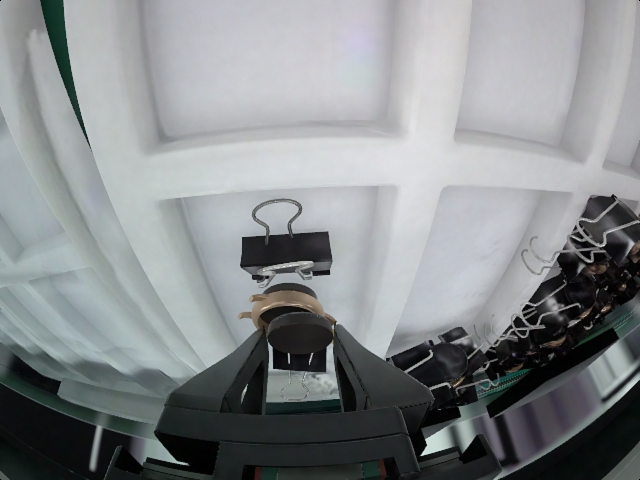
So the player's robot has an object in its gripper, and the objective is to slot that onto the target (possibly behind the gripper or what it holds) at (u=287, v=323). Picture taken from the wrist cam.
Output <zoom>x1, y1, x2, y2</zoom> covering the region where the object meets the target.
<zoom>220, 200, 380, 360</zoom>
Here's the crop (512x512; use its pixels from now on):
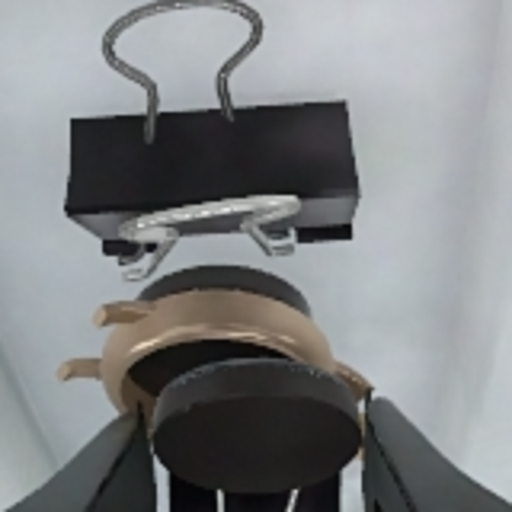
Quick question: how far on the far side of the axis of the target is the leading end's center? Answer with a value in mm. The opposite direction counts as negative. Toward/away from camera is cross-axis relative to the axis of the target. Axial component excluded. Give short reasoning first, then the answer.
Leading end at [256, 413], target at [217, 396]
Gap along the axis ≈ 6.9 mm
Pushed straight on, it lands at [254, 379]
Its miss has a component of 15.9 px towards the camera
Scale that way ≈ 3.11 px/mm
Offset = 15.9 / 3.11 = 5.1 mm
Final answer: -5.1
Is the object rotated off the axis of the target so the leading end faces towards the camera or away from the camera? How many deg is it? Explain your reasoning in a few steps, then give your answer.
If it were straight, the object would be seen about 58° from end-on
It's seen about 59° from end-on
Its back end leans 59 - 58 = 1° away from the camera, so its leading end points towards the camera
Final answer: Towards, 1 degree
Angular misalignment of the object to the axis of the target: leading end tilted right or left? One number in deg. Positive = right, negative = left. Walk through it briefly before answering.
Leading end at [256, 413]
10 mm back along its center line: [258, 465]
If it were straight, that would be at [258, 465]
The difference has a component of 0.3 px left
At about 6.22 px/mm, that's 0.3 / 6.22 = 0.0 mm
Its back end leans asin(0.0 / 10) = 0° that way
Final answer: 0
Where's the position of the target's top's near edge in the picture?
[213, 329]
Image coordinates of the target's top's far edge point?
[220, 450]
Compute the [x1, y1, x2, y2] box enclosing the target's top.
[105, 330, 326, 449]
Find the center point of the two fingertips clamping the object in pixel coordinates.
[255, 434]
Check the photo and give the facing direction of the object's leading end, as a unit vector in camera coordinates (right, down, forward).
[-0.07, -0.65, 0.76]
